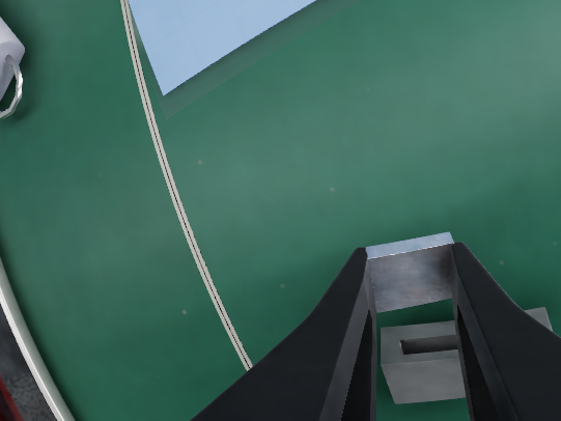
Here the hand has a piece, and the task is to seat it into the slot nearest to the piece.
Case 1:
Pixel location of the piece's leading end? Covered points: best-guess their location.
[414, 300]

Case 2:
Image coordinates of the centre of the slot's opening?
[435, 344]

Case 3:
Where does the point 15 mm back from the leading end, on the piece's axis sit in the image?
[410, 259]

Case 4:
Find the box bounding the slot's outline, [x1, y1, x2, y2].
[399, 332, 471, 354]

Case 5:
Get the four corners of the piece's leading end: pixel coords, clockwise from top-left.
[374, 301], [450, 286], [454, 297], [376, 313]

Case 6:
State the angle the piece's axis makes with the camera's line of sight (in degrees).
39°

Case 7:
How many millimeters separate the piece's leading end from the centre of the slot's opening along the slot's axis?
32 mm

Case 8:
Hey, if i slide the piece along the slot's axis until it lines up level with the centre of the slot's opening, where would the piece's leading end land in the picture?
[426, 360]

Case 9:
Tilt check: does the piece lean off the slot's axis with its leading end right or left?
Left

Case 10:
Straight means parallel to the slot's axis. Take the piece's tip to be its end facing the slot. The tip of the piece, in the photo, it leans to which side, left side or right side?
left

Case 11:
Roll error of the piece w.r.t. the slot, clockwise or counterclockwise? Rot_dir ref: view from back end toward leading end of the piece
Counterclockwise

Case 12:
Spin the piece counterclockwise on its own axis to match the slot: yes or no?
No

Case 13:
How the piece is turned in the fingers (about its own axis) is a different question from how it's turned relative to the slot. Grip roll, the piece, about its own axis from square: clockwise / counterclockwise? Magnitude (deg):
Counterclockwise, 10°

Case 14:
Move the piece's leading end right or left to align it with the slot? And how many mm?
Right, 3 mm

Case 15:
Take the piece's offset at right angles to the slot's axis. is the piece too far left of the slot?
yes

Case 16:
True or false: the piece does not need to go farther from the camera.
False

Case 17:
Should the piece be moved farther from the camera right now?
Yes

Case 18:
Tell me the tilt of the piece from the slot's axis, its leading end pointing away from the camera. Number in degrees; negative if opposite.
-1

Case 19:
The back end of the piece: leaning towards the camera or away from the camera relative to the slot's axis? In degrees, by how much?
Away, 1°
